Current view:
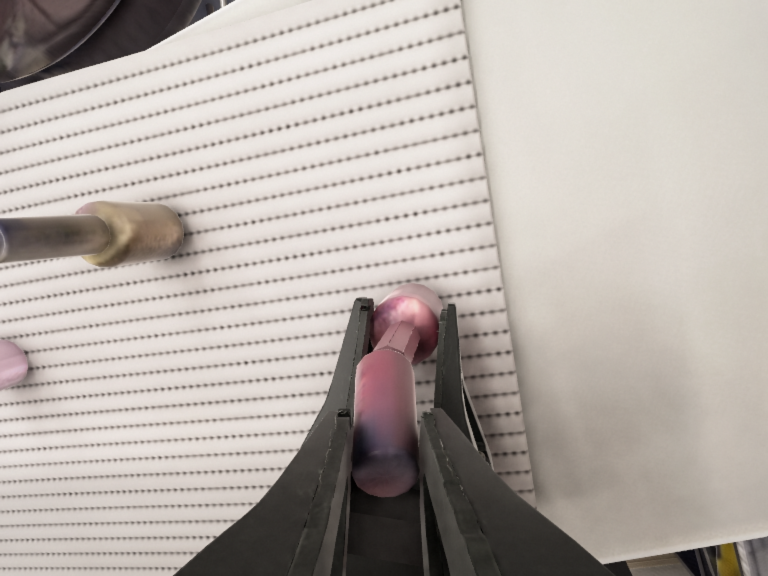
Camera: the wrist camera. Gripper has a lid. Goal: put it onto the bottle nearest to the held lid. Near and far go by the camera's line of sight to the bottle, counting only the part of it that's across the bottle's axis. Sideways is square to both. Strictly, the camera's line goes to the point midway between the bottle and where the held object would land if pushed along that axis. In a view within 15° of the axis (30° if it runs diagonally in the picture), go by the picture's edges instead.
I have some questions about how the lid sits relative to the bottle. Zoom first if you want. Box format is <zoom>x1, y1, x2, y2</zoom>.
<zoom>250, 320, 450, 520</zoom>
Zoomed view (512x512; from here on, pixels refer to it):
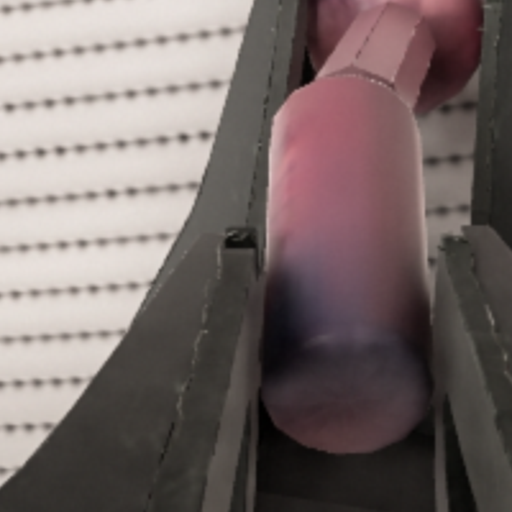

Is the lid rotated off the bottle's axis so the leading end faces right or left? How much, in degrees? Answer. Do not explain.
Left, 16 degrees

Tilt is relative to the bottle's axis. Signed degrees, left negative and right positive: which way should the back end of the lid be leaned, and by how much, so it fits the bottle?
-16°

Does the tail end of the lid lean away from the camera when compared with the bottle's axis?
Yes

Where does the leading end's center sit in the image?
(344,133)

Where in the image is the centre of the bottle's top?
(354,119)

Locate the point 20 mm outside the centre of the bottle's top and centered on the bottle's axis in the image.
(319,192)

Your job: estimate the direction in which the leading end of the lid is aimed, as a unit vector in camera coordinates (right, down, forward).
[0.00, -0.47, 0.88]

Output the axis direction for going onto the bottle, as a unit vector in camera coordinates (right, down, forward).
[0.18, -0.17, 0.97]

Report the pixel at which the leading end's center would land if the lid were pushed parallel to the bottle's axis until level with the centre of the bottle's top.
(353,116)
